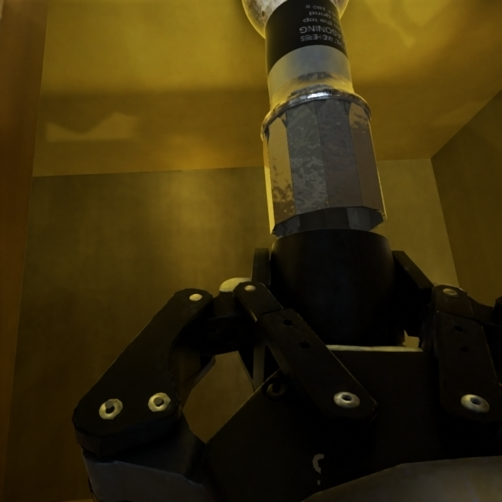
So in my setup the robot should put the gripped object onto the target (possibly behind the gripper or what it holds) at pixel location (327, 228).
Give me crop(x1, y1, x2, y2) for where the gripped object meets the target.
crop(210, 130, 450, 370)
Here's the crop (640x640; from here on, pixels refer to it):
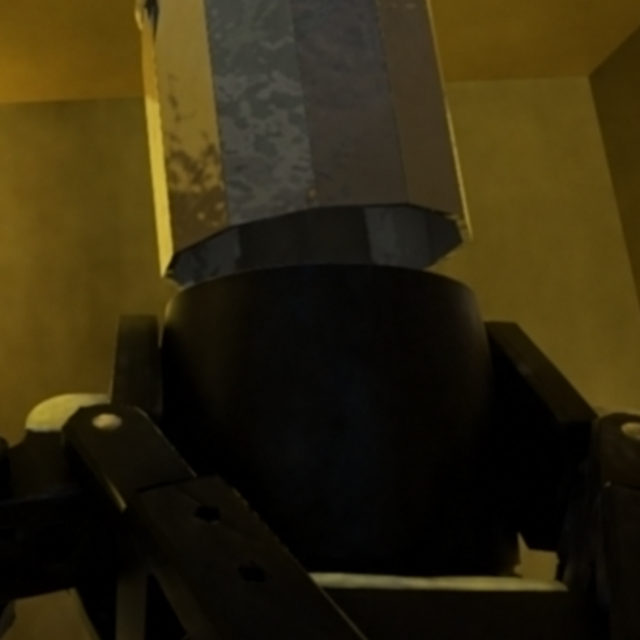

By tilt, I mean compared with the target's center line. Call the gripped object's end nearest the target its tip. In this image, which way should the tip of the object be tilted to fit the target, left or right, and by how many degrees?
Left, 6 degrees

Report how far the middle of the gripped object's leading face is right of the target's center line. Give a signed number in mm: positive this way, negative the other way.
-0.3

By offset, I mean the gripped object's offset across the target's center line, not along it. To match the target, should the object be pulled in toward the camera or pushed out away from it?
Pulled in

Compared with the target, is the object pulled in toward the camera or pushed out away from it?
Pushed out

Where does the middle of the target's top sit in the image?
[312, 261]

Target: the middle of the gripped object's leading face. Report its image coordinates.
[316, 305]

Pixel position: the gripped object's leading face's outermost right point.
[477, 299]

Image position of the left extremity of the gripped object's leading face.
[168, 310]

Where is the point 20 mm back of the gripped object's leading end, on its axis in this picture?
[320, 422]

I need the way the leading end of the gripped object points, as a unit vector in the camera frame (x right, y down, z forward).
[0.02, -0.97, 0.23]

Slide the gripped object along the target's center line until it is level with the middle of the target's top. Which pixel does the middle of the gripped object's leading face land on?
[312, 272]

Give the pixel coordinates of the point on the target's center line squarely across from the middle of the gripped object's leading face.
[317, 295]
